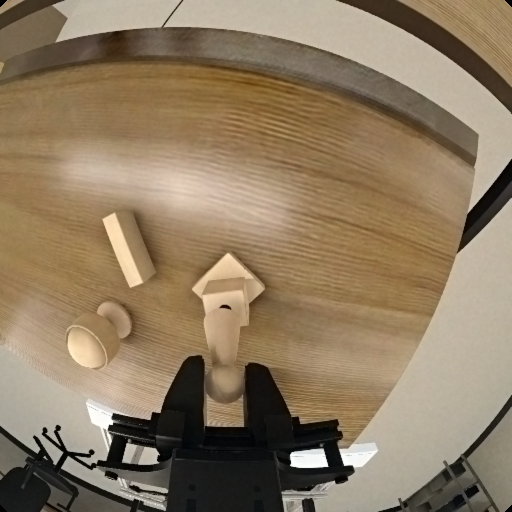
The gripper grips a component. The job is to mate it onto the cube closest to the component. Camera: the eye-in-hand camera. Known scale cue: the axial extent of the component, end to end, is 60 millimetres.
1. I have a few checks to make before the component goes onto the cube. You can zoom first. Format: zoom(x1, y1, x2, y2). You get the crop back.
zoom(140, 230, 310, 400)
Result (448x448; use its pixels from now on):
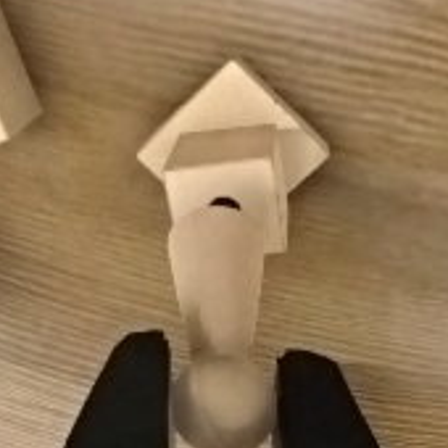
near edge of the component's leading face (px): (227, 205)
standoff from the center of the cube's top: 18.5 mm
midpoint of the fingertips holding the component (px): (224, 371)
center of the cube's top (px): (224, 212)
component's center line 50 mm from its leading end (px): (223, 405)
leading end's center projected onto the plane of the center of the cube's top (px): (224, 211)
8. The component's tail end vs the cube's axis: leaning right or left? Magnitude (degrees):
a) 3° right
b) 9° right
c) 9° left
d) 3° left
b
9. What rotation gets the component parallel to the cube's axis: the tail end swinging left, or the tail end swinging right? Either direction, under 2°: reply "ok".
left
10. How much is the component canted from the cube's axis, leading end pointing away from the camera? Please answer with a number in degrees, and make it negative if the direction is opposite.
-8
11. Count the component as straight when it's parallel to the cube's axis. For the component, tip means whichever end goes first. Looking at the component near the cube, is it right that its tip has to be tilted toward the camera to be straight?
No
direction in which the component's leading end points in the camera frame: [-0.13, -0.40, 0.91]
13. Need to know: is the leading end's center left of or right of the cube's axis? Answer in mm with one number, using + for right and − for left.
-0.1
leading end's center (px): (216, 244)
